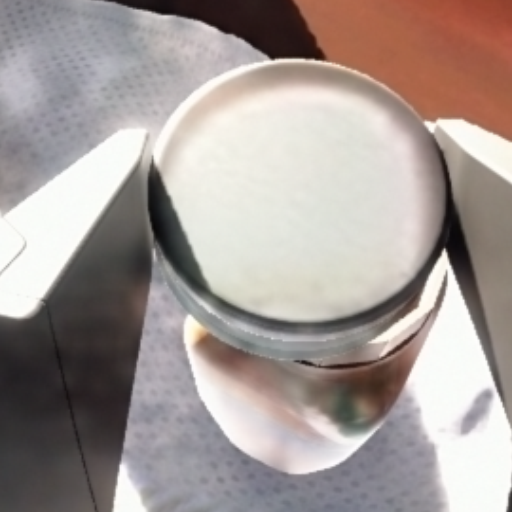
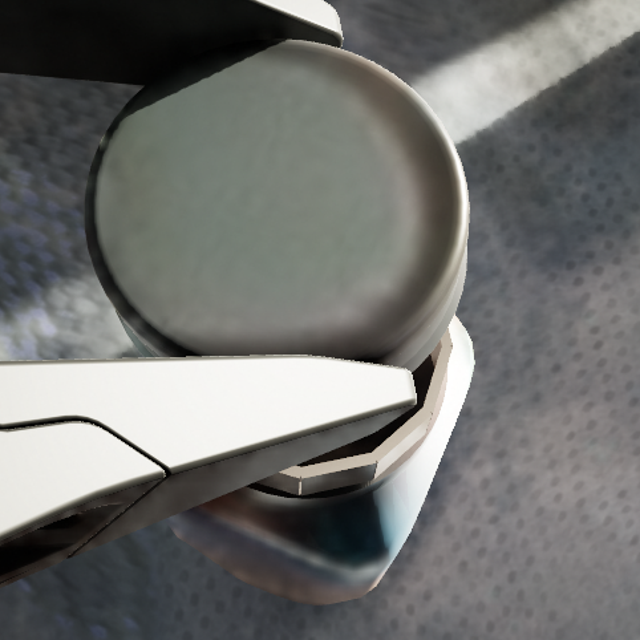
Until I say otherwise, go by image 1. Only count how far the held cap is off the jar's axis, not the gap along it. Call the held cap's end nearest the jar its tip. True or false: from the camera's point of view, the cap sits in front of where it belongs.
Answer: True
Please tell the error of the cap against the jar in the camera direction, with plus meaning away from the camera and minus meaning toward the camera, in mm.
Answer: -3.2 mm
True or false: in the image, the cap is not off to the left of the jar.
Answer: False
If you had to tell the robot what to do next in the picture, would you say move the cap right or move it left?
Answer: I'd say move it right.
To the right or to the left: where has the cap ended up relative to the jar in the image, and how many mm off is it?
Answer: To the left, 7.4 mm
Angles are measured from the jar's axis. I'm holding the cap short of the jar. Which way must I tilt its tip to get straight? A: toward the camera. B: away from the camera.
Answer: A
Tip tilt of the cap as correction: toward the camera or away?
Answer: As correction, the tip should be tilted 5° toward the camera.
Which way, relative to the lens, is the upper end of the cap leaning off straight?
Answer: Toward the lens
